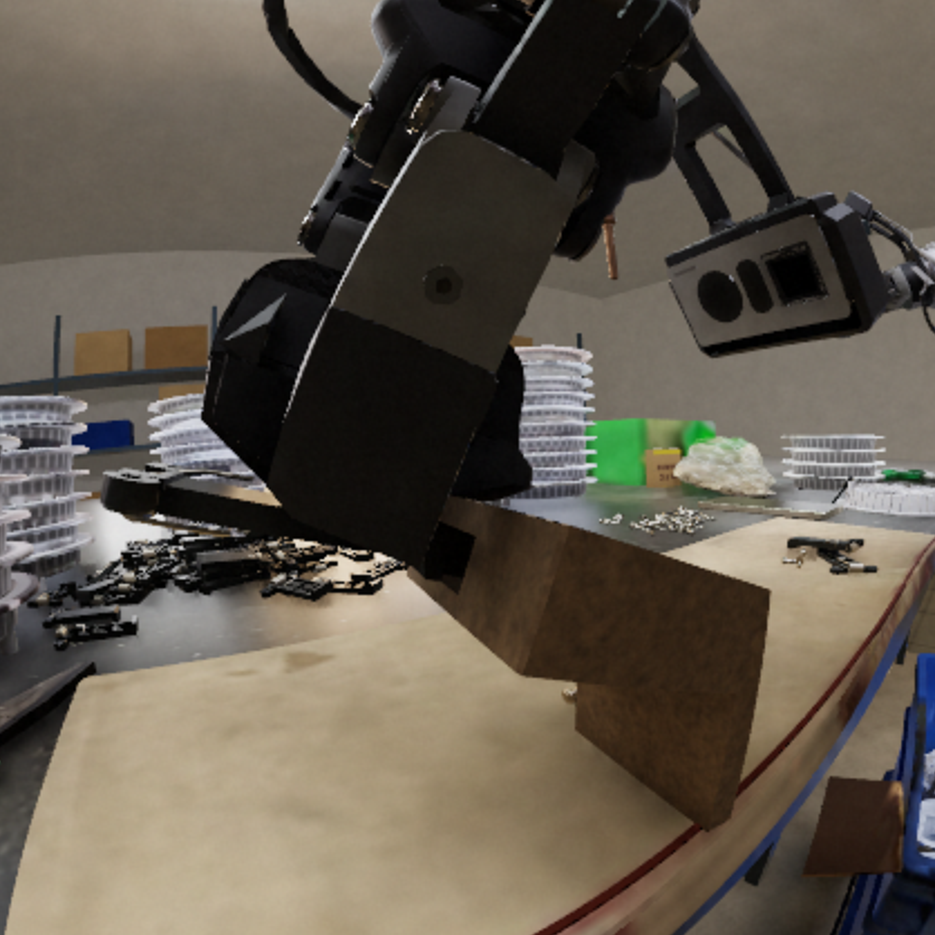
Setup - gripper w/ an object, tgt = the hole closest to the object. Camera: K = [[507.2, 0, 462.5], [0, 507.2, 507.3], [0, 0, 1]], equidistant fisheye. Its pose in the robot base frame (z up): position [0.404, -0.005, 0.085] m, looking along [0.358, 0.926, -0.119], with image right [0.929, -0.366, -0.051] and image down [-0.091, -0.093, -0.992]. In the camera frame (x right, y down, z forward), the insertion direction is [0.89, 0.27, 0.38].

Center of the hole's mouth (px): (447, 554)
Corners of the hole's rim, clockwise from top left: (438, 520), (476, 536), (458, 595), (424, 569)
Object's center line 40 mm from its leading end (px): (178, 504)
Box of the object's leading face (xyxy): [415, 520, 451, 582]
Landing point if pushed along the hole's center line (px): (447, 553)
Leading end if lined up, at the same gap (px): (432, 550)
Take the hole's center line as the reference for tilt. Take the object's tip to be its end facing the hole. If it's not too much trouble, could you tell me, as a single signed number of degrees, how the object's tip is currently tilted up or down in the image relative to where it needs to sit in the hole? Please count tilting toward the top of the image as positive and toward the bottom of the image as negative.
+5°
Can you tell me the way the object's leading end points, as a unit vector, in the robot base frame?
[0.96, -0.01, -0.27]
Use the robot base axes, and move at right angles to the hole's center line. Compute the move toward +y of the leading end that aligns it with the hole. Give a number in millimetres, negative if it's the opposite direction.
-0.3
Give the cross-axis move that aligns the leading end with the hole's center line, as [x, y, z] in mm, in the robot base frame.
[-0.1, -0.3, -0.2]
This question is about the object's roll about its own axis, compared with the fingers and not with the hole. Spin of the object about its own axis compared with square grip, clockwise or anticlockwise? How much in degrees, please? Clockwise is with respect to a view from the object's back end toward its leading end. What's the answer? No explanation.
Clockwise, 1°
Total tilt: 5°
